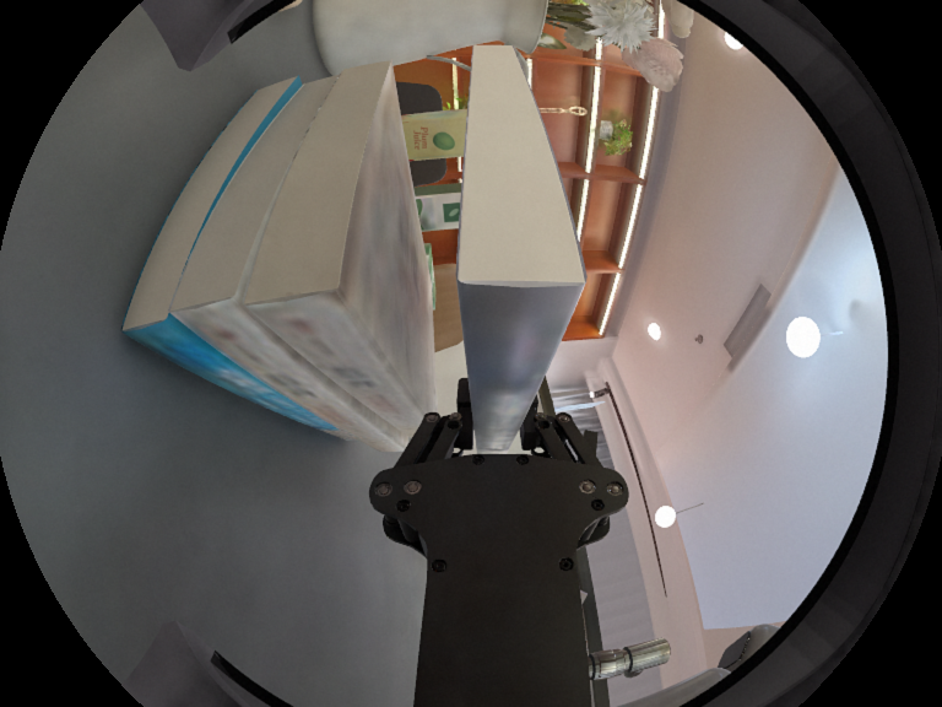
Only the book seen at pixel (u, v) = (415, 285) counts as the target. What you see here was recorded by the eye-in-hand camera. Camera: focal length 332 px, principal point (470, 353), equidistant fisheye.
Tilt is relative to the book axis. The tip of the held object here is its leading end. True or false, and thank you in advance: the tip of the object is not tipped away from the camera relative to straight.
False
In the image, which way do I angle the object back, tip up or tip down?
Tip down
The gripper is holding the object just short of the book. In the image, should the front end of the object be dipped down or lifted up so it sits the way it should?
down
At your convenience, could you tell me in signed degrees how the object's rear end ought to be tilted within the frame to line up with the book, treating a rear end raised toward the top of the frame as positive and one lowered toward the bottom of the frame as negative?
+4.1°
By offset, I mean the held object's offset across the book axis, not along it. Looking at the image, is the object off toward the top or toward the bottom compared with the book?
It's off toward the bottom of the image.
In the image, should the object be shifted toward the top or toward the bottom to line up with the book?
Toward the top
